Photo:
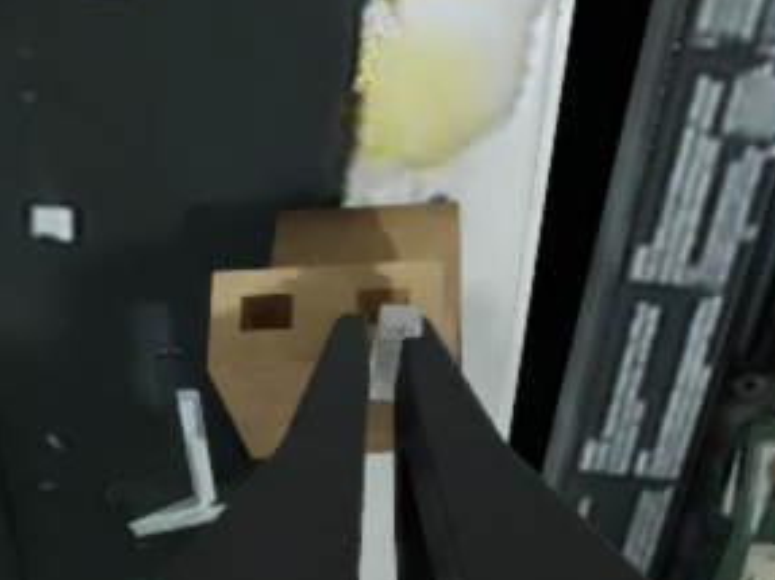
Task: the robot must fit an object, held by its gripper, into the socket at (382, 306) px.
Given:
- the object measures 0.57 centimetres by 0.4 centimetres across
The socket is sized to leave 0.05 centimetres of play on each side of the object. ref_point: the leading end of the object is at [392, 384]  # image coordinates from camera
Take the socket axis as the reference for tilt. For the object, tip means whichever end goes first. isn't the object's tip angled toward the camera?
no
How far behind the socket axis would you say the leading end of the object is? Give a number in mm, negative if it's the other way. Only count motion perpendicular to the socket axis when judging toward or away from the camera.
-13.3
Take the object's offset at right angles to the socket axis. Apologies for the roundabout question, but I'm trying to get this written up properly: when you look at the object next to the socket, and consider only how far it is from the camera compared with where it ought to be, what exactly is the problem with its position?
It's too close to the camera
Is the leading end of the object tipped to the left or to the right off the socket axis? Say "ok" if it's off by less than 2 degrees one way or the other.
left
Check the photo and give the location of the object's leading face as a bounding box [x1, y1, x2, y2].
[367, 368, 416, 401]
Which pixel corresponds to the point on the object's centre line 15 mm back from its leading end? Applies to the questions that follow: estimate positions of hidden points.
[399, 341]
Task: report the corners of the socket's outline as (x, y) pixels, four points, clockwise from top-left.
[356, 289], [409, 287], [409, 323], [356, 325]
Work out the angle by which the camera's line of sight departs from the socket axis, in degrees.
27 degrees
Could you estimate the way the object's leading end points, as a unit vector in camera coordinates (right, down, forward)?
[-0.07, 0.43, 0.90]
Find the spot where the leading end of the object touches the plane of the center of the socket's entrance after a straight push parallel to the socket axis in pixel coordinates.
[396, 402]
